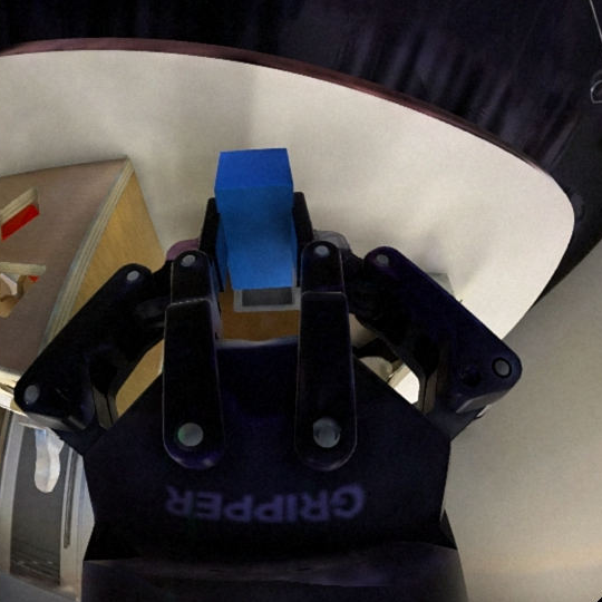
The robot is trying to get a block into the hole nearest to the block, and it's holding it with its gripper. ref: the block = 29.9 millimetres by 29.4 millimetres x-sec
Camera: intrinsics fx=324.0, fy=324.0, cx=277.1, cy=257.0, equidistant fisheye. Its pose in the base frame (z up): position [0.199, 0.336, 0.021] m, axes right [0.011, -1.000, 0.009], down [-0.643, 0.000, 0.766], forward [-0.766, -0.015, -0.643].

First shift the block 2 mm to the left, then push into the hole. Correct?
Not yet. That move goes the wrong way. Swing the block's tail end 16° toward the viewer, pivoting on its leading end. Shift the block 2 mm to the right. Then guide it straight in.

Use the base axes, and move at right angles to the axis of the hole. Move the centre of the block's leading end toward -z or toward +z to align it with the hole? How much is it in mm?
-z, 1 mm

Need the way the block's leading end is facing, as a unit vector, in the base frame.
[-1.00, -0.03, 0.06]

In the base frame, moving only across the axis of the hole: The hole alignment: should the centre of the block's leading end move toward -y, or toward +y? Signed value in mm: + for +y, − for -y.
-2

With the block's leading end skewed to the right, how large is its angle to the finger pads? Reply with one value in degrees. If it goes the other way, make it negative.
0

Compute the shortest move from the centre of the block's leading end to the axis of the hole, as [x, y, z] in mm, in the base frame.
[0.1, -2.3, -0.5]

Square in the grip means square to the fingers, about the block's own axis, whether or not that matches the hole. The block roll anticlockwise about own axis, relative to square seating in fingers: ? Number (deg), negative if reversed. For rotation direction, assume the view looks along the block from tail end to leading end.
0

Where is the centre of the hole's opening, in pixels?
(266, 279)

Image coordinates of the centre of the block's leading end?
(261, 266)

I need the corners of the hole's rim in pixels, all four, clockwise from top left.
(239, 256), (291, 254), (295, 304), (239, 306)

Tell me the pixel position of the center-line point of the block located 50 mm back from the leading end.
(254, 186)

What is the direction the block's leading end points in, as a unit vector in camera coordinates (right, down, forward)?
[0.02, 0.69, 0.73]

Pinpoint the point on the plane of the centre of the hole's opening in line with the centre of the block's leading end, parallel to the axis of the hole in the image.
(262, 280)

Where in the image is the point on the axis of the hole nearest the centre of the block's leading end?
(265, 265)

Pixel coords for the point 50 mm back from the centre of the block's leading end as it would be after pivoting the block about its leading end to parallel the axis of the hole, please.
(257, 209)
